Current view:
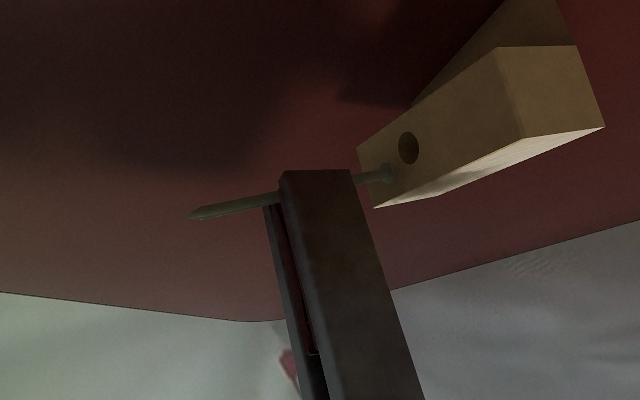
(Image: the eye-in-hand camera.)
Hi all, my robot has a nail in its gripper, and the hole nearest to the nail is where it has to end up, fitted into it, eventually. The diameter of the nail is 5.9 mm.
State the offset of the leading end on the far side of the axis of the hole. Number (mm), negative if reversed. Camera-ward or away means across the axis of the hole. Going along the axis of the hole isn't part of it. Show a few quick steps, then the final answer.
Leading end at (388, 172), hole at (408, 148)
Gap along the axis ≈ 3.7 mm
Pushed straight in, it lands at (398, 170)
Its miss has a component of 12.4 px further from the camera
Scale that way ≈ 2.2 px/mm
Offset = 12.4 / 2.2 = 5.6 mm
Answer: 5.6
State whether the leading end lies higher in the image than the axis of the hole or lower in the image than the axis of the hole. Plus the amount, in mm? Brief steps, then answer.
Leading end at (388, 172), hole at (408, 148)
Gap along the axis ≈ 3.7 mm
Pushed straight in, it lands at (398, 170)
Its miss has a component of 21.2 px toward the bottom of the picture
Scale that way ≈ 3.57 px/mm
Offset = 21.2 / 3.57 = 5.9 mm
Answer: 5.9 mm lower
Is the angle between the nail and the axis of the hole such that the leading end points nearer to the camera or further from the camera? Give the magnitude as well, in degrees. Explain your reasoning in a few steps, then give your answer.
Leading end at (388, 172)
50 mm back along its center line: (222, 208)
If it were straight, that would be at (216, 200)
The difference has a component of 4.2 px nearer to the camera
At about 1.19 px/mm, that's 4.2 / 1.19 = 3.5 mm
Its back end leans asin(3.5 / 50) = 4° that way, so its leading end points further from the camera
Answer: 4° further
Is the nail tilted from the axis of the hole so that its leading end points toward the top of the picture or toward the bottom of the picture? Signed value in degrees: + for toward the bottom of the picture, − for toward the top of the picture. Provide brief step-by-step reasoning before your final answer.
Leading end at (388, 172)
50 mm back along its center line: (222, 208)
If it were straight, that would be at (216, 200)
The difference has a component of 8.5 px toward the bottom of the picture
At about 4.28 px/mm, that's 8.5 / 4.28 = 2.0 mm
Its back end leans asin(2.0 / 50) = 2° that way, so its leading end points toward the top of the picture
Answer: -2
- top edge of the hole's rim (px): (405, 131)
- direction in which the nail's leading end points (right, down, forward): [0.83, -0.19, 0.51]
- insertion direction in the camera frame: [0.88, -0.16, 0.46]
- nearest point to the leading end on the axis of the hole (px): (397, 149)
